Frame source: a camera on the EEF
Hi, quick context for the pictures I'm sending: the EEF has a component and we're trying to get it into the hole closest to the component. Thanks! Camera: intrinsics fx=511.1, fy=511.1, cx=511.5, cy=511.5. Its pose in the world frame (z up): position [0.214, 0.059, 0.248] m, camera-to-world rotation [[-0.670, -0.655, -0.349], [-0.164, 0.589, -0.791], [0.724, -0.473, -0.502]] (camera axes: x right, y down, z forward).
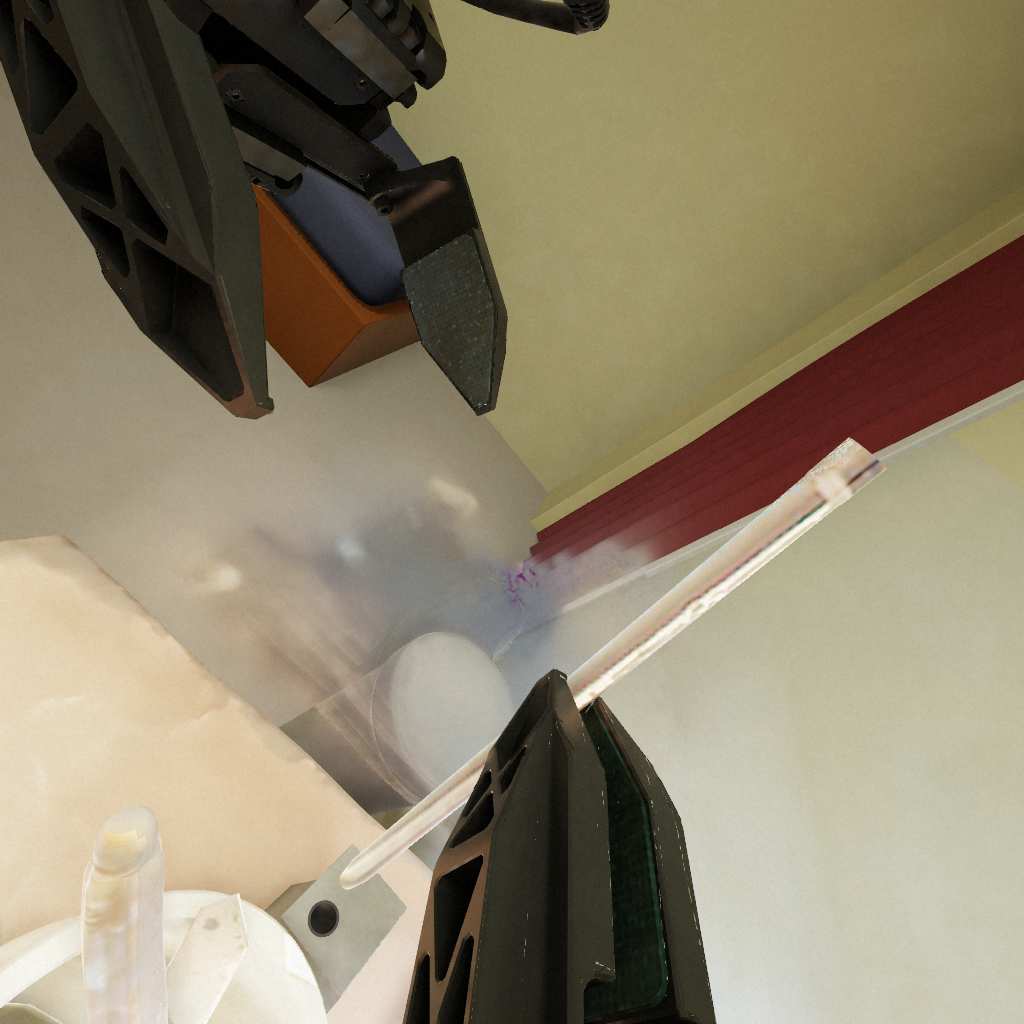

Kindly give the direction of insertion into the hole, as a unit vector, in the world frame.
[-0.31, 0.25, -0.92]

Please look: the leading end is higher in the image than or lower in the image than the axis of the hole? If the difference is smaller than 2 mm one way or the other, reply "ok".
Lower

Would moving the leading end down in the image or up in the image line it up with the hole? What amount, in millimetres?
Up, 4.7 mm

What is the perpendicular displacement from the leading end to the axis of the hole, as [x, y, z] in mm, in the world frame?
[-3.1, -4.7, -0.2]

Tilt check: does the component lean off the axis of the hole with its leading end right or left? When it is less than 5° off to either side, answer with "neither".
Left

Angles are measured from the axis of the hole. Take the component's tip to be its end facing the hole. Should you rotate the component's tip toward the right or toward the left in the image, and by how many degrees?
Toward the right, 8°

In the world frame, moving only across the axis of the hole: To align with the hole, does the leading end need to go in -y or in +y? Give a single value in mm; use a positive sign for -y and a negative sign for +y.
4.7

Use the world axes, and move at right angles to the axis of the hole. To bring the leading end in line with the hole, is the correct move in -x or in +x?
-x

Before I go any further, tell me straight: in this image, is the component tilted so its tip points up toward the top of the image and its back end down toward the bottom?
Yes

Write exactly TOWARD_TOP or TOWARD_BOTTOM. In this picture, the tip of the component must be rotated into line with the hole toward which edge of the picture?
TOWARD_BOTTOM
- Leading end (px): [347, 879]
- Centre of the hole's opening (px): [323, 918]
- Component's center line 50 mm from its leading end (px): [441, 802]
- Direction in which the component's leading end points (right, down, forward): [-0.61, 0.68, 0.40]
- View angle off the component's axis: 31°
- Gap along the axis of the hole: 31.9 mm
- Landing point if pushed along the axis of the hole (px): [309, 932]
